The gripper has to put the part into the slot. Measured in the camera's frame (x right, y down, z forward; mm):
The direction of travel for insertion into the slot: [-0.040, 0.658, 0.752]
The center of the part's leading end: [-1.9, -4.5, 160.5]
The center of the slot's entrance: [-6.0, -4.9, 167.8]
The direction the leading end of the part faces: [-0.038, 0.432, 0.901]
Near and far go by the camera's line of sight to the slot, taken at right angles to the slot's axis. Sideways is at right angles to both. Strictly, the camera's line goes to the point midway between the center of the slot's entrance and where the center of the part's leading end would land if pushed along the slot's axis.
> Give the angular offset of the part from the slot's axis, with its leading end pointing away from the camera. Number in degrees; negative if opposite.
+16
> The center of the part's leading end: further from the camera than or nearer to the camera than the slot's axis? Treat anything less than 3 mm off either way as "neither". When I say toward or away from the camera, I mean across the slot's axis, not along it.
Nearer
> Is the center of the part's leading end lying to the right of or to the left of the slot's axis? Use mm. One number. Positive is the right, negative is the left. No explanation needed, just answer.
+3.9
